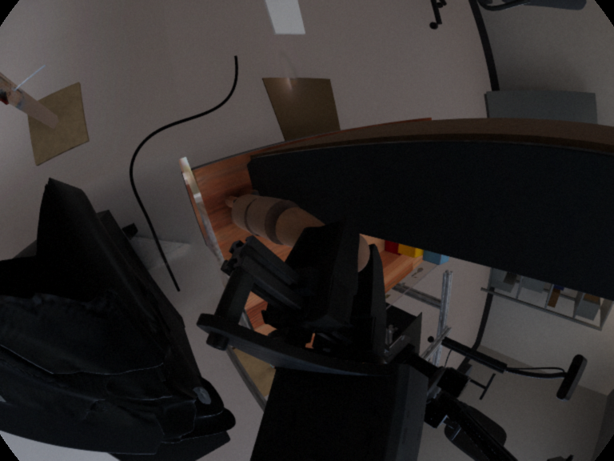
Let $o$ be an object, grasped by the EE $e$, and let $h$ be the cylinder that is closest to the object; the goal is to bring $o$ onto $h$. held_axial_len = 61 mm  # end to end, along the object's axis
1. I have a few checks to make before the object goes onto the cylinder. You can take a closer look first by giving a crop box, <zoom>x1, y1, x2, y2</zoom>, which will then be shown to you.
<zoom>210, 90, 410, 290</zoom>
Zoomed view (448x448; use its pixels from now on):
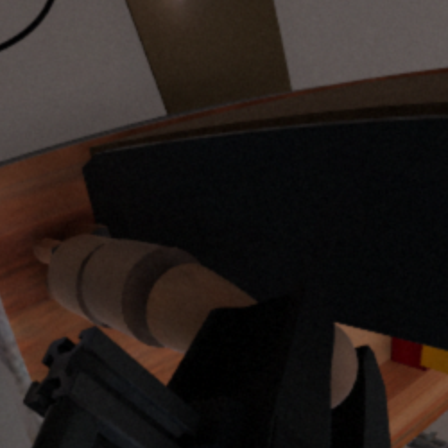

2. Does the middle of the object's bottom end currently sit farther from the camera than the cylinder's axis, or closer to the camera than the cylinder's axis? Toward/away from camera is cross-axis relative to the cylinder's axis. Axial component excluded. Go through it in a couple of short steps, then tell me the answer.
Leading end at (185, 307), cylinder at (167, 298)
Gap along the axis ≈ 6.8 mm
Pushed straight on, it lands at (173, 302)
Its miss has a component of 7.3 px farther from the camera
Scale that way ≈ 3.02 px/mm
Offset = 7.3 / 3.02 = 2.4 mm
Answer: farther

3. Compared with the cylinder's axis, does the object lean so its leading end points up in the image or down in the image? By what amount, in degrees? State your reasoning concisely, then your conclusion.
Leading end at (185, 307)
50 mm back along its center line: (305, 364)
If it were straight, that would be at (312, 350)
The difference has a component of 15.1 px down in the image
At about 4.9 px/mm, that's 15.1 / 4.9 = 3.1 mm
Its tail end leans asin(3.1 / 50) = 4° that way, so its leading end points up in the image
Answer: 4° up

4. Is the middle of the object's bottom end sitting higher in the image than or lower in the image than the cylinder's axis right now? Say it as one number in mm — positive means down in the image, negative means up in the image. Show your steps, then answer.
Leading end at (185, 307), cylinder at (167, 298)
Gap along the axis ≈ 6.8 mm
Pushed straight on, it lands at (173, 302)
Its miss has a component of 2.3 px down in the image
Scale that way ≈ 3.55 px/mm
Offset = 2.3 / 3.55 = 0.6 mm
Answer: 0.6

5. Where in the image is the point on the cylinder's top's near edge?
(123, 283)

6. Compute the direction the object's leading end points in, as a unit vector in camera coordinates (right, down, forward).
[-0.53, -0.25, 0.81]

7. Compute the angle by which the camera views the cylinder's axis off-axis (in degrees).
31

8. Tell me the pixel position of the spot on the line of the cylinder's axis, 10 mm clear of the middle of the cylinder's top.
(185, 304)

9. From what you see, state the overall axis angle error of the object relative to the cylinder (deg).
4
